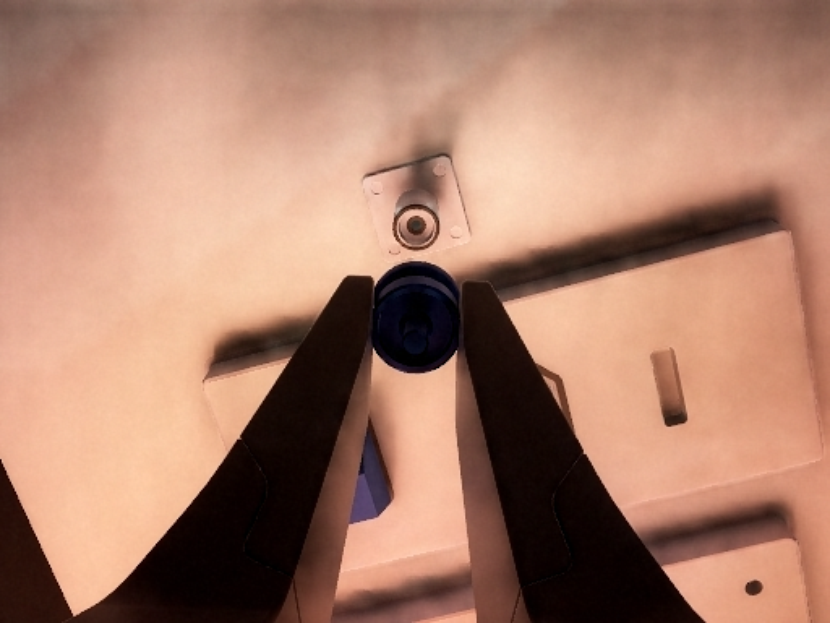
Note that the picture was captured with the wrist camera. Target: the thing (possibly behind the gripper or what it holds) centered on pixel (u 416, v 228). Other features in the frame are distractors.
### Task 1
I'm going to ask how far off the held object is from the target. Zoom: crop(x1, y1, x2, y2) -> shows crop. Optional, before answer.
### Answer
crop(290, 100, 540, 350)
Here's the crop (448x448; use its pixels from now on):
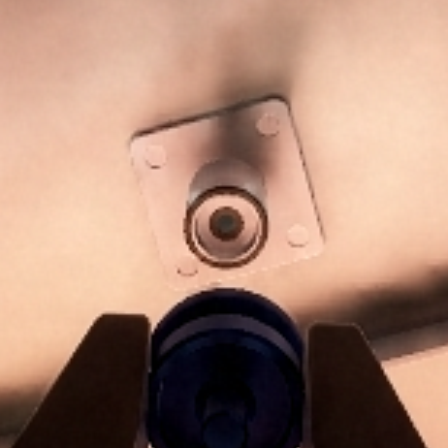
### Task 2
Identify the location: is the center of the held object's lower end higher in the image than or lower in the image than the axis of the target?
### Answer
Lower
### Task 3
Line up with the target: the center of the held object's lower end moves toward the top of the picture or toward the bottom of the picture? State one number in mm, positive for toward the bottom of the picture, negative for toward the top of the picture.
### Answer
-8
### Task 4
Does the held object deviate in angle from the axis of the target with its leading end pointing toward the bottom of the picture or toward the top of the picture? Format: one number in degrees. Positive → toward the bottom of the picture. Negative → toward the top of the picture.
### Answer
4
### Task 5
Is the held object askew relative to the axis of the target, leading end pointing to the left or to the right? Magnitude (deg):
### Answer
0°
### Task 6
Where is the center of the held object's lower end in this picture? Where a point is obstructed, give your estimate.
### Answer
(226, 367)
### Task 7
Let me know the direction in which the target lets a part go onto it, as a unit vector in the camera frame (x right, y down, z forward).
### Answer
[0.01, -0.31, 0.95]
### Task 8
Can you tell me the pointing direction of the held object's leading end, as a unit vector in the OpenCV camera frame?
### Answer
[0.01, -0.24, 0.97]
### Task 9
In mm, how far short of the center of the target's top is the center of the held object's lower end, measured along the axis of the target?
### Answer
Can't tell exactly from nearly end-on: roughly 13 to 30 mm. A look from the side would settle it.
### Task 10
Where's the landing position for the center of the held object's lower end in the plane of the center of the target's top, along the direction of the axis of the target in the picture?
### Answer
(227, 305)
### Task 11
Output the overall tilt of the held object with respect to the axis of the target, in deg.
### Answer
4°
